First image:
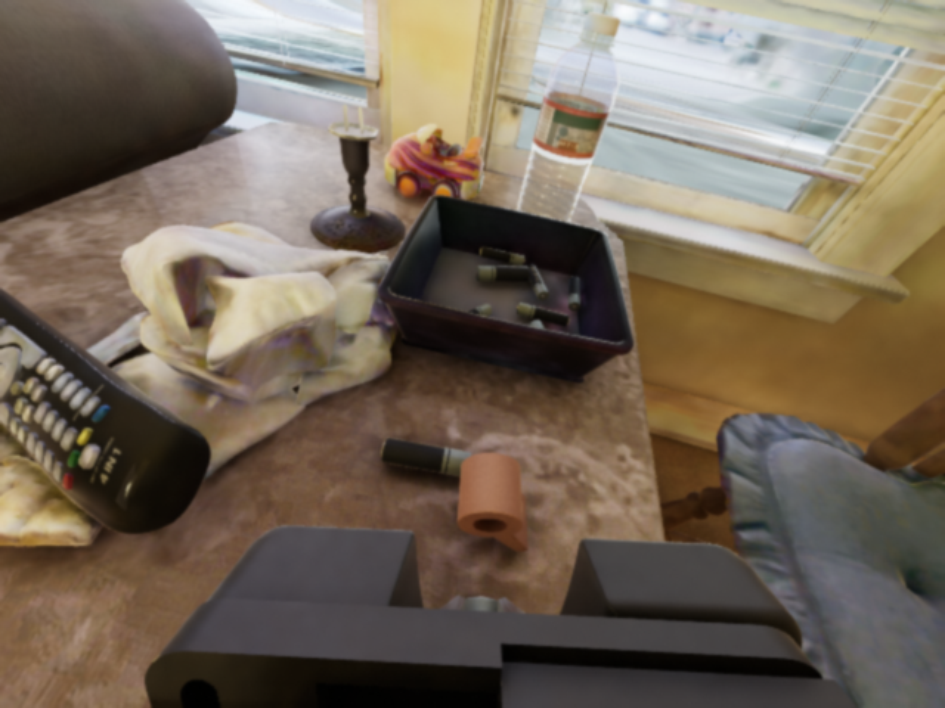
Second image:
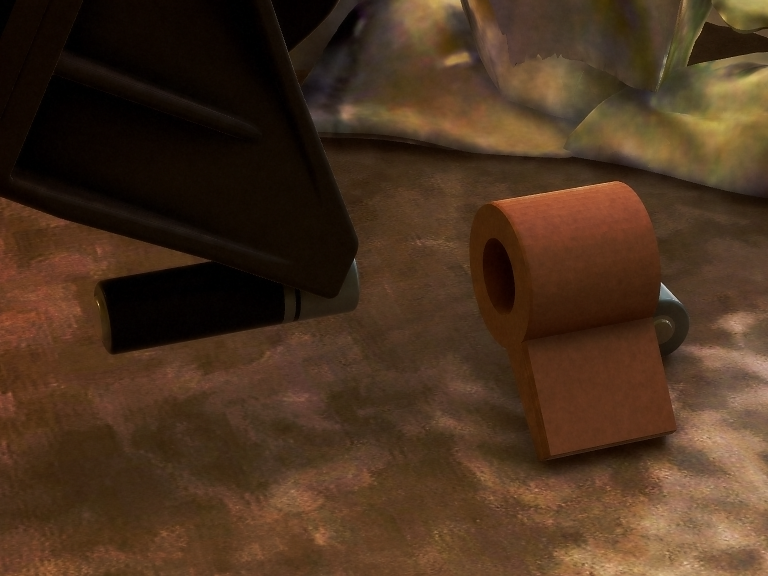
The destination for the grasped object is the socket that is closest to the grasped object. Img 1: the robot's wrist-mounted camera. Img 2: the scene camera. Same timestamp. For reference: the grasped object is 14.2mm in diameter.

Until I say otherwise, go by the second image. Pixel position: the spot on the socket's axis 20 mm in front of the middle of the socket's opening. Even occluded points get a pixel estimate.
(403, 293)
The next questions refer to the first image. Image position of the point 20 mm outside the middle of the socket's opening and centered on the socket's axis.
(489, 575)
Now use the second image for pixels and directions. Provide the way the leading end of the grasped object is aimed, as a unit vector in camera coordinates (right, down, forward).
[0.93, -0.17, 0.31]
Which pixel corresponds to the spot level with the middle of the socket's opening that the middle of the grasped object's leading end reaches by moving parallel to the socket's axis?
(491, 249)
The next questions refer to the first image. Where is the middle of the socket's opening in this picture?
(489, 525)
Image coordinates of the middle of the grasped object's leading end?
(481, 597)
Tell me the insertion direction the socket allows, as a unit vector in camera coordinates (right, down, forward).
[0.05, -0.71, 0.71]
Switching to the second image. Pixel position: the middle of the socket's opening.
(498, 276)
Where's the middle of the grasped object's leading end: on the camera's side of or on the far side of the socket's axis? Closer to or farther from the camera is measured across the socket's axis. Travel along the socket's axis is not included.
far side
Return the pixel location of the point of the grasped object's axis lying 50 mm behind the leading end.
(100, 319)
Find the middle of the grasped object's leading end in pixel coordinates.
(353, 273)
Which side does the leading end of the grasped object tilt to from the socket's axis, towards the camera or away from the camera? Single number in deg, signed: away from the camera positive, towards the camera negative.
-1
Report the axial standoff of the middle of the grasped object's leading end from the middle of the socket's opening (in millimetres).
28.9 mm
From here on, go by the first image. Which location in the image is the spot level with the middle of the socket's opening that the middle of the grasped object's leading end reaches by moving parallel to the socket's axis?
(483, 521)
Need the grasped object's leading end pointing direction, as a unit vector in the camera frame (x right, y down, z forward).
[0.06, -0.71, 0.70]
